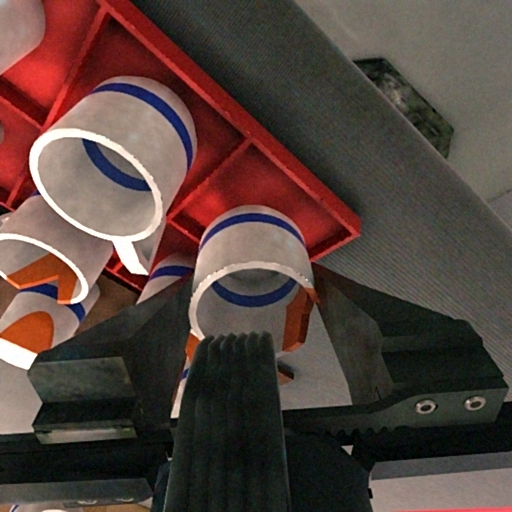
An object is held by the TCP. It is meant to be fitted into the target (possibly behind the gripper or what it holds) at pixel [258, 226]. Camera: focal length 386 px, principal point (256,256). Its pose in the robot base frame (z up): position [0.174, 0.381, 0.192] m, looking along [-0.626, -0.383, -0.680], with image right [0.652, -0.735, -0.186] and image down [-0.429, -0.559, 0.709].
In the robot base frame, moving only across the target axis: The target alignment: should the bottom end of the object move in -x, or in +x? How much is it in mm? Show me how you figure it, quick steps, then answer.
Move right ≈ 0.6 mm, along [0.50, -0.86, 0.00]
Move away from the camera ≈ -0.6 mm, along [-0.86, -0.50, 0.00]
x: 0.6 × 0.5 + -0.6 × -0.86 = 0.8 mm
Answer: +x, 0.8 mm

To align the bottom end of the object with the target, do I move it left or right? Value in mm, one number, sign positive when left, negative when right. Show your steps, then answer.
Leading end at (252,244), target at (258,226)
Gap along the axis ≈ 14.4 mm
Pushed straight in, it lands at (256,227)
Its miss has a component of 1.0 px left
Scale that way ≈ 1.74 px/mm
Offset = 1.0 / 1.74 = 0.6 mm
Answer: -0.6

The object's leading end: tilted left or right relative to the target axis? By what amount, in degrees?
Left, 9 degrees

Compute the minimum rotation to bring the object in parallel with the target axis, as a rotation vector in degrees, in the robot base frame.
[-1, -18, 0]

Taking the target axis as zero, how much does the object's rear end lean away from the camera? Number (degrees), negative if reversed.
-15

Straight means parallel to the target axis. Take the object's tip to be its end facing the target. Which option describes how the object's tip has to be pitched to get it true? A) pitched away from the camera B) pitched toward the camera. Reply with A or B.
B

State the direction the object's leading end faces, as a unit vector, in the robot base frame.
[-0.31, 0.01, -0.95]

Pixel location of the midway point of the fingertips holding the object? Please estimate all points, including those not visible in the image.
(252,272)

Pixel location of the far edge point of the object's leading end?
(244,279)

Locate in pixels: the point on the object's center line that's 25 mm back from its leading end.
(253,270)

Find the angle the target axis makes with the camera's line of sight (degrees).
43 degrees

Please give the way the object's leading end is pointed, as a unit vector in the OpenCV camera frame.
[-0.03, -0.55, 0.84]

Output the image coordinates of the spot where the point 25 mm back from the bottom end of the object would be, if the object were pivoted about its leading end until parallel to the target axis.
(242,278)

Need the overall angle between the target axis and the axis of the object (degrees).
18 degrees
